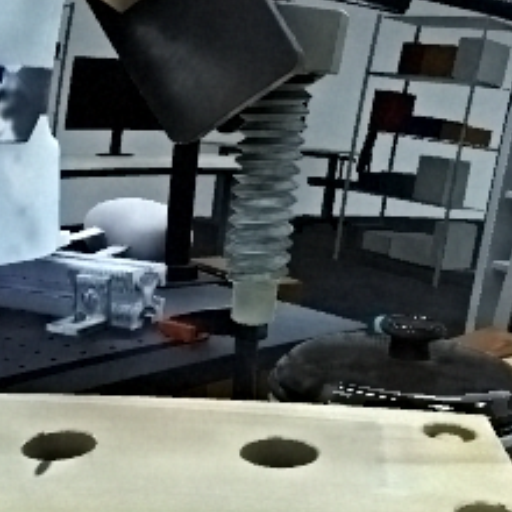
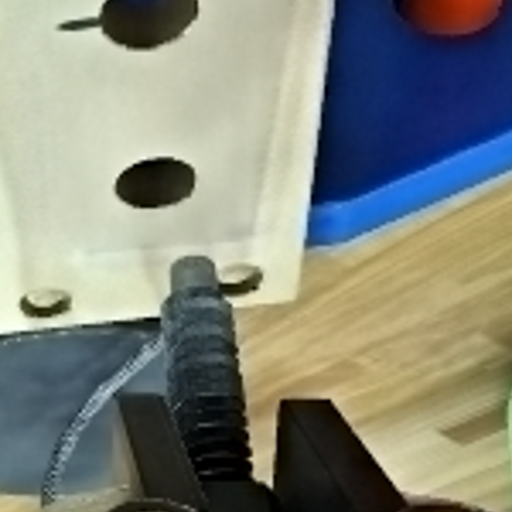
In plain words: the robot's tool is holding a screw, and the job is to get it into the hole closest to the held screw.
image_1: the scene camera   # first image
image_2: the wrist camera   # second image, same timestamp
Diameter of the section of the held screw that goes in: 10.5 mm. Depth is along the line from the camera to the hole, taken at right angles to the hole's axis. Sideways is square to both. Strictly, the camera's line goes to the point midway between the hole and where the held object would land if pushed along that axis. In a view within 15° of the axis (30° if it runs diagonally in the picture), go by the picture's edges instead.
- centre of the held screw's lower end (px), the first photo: (253,319)
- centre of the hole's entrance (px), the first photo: (279,451)
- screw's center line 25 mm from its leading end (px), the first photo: (267,170)
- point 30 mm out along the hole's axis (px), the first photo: (293,279)
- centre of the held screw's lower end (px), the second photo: (191,267)
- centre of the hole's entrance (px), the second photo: (155,185)
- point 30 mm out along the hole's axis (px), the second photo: (179,331)
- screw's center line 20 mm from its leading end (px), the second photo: (203,375)
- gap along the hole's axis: 22.2 mm
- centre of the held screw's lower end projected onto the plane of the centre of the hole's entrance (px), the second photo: (173,160)
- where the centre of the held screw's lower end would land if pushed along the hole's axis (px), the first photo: (245,443)
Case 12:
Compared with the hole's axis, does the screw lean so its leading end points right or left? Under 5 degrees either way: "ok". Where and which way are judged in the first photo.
ok
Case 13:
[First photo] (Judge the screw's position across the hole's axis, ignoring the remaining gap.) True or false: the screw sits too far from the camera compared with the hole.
True
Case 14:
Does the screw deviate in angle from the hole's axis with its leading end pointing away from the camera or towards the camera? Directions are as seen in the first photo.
away
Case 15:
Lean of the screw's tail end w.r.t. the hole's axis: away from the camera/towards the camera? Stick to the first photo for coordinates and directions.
towards
